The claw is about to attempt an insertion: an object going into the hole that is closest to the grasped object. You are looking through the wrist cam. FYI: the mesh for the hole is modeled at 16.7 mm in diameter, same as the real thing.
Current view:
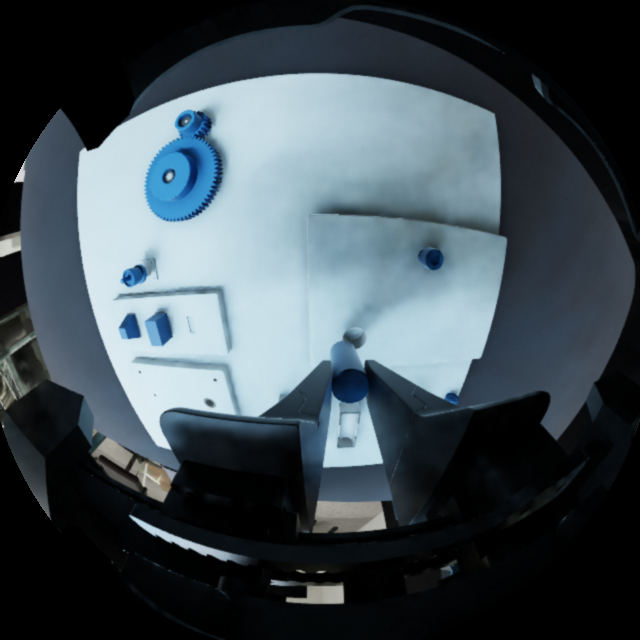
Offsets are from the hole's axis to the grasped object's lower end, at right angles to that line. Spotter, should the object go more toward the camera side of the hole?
No
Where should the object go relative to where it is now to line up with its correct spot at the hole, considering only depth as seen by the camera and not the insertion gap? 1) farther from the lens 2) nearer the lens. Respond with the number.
1
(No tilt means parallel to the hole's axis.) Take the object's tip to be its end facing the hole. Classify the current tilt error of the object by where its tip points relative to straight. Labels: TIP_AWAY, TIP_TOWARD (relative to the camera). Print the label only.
TIP_AWAY
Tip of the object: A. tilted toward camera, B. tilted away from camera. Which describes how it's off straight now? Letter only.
B
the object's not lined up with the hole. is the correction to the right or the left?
to the right
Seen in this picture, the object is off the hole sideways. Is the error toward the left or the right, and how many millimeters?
Toward the left, 9.7 mm
